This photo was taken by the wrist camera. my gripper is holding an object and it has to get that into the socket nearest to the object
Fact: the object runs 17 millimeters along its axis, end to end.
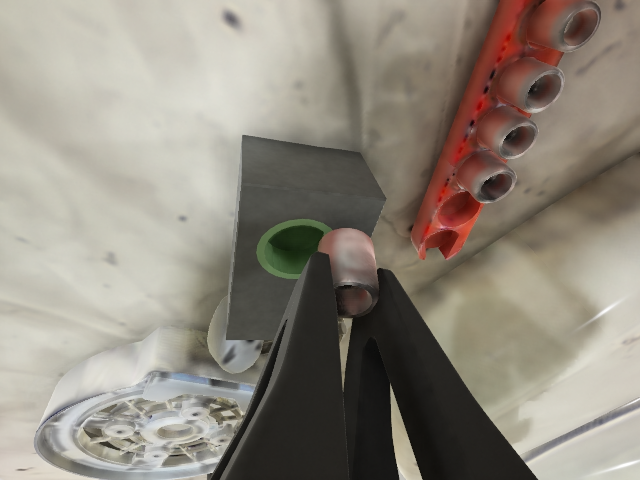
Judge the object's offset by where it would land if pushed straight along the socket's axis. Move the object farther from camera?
Yes

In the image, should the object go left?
Yes

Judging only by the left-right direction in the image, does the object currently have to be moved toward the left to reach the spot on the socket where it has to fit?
Yes

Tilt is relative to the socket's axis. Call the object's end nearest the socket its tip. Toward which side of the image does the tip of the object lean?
Right
